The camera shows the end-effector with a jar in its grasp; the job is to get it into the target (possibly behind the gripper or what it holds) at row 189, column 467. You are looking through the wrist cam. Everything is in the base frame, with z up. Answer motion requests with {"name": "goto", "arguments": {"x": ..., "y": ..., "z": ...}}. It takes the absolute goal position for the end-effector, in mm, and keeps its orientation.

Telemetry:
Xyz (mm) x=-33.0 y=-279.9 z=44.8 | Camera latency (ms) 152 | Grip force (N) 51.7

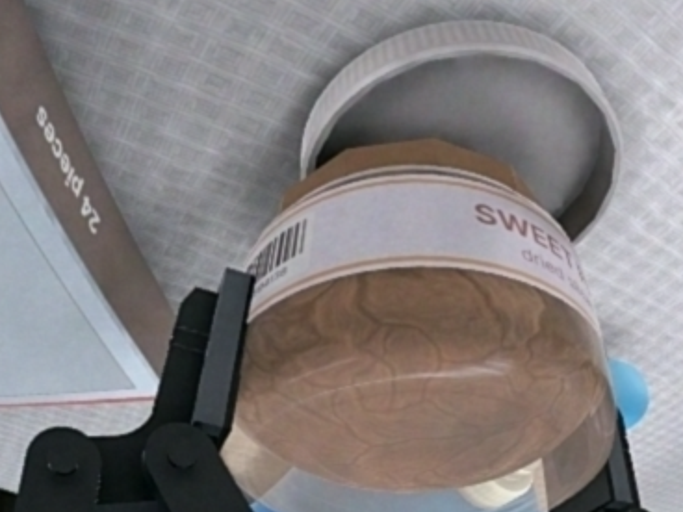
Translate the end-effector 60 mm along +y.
{"name": "goto", "arguments": {"x": -33.0, "y": -219.9, "z": 44.8}}
